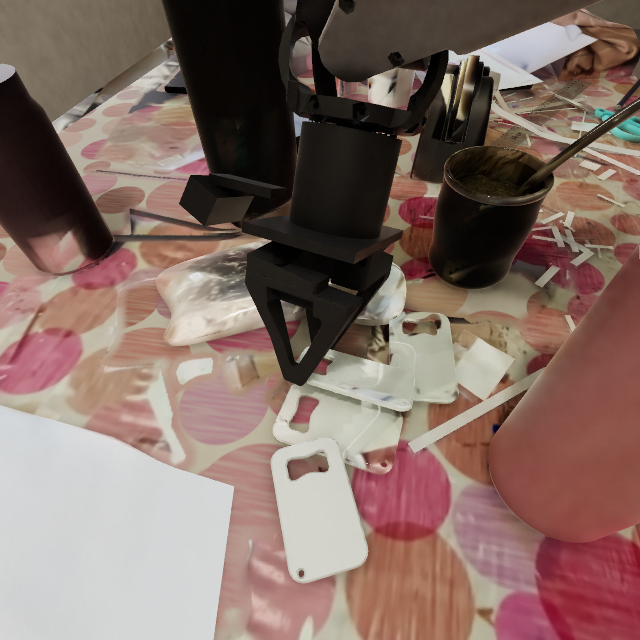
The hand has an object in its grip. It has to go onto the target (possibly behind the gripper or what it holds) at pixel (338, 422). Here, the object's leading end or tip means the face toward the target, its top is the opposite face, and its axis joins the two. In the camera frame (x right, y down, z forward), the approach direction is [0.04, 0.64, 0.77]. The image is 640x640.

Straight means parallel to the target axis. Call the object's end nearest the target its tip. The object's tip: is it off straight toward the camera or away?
Toward, by 26°.

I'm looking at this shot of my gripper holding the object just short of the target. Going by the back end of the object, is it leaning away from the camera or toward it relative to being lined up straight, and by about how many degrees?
Away from the camera, 26°

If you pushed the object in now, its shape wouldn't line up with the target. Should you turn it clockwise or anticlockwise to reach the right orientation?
Turn it clockwise.

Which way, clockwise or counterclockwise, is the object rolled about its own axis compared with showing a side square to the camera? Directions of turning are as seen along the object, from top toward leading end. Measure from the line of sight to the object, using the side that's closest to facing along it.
Clockwise

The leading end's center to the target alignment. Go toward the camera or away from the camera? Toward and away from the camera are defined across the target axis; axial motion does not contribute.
Toward

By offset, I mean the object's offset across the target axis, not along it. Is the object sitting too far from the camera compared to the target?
Yes

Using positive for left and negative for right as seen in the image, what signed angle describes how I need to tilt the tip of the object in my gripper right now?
-9°

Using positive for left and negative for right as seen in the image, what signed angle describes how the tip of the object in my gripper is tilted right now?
9°
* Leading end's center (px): (353, 378)
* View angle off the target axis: 25°
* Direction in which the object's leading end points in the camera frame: [-0.16, 0.90, 0.41]
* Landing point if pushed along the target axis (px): (353, 387)
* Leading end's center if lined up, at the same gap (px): (337, 413)
